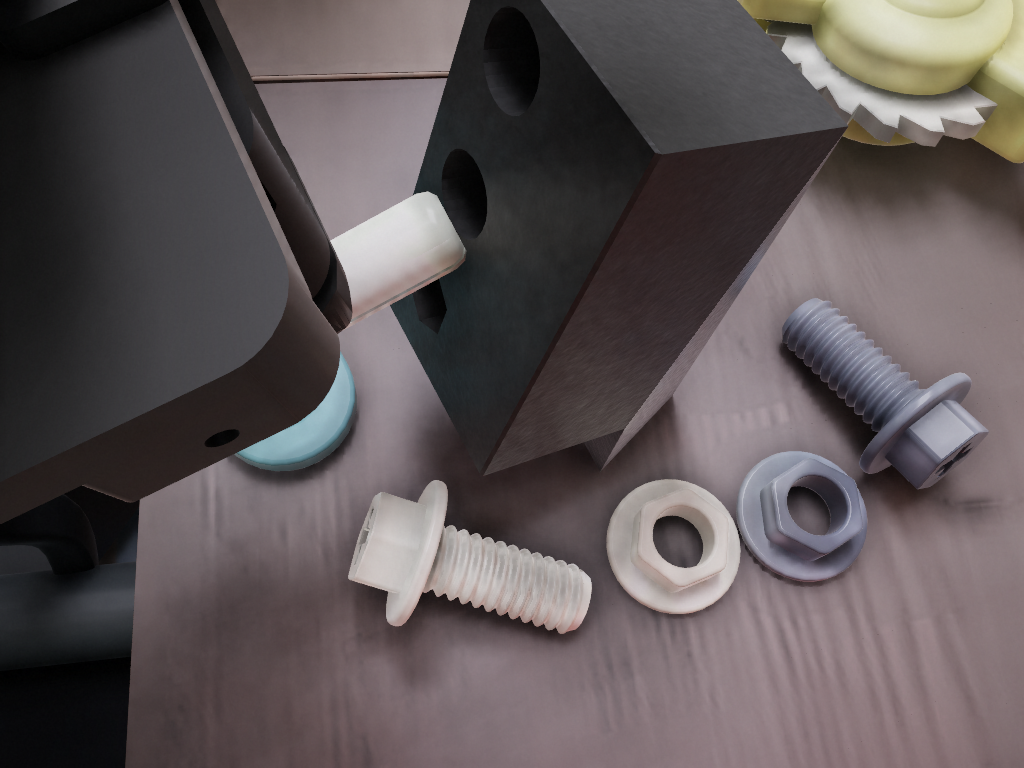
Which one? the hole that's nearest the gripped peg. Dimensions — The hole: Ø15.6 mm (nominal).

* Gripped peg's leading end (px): (451, 223)
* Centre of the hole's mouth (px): (463, 194)
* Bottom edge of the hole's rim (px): (471, 239)
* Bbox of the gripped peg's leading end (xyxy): [432, 188, 470, 258]
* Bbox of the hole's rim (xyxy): [441, 148, 487, 239]
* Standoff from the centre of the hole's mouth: 3 mm
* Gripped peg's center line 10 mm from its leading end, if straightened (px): (400, 232)
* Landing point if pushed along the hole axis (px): (467, 220)
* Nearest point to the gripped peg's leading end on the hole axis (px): (448, 197)
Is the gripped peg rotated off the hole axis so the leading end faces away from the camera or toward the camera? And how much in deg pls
28° toward
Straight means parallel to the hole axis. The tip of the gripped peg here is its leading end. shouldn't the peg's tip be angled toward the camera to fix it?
no
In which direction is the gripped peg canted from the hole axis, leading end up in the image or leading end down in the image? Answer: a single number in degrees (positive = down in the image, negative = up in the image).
-19
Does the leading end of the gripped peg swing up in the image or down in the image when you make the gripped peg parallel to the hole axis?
Down
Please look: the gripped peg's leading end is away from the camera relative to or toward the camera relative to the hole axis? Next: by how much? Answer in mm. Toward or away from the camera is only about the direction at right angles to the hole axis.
0 mm
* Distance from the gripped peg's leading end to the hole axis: 5 mm
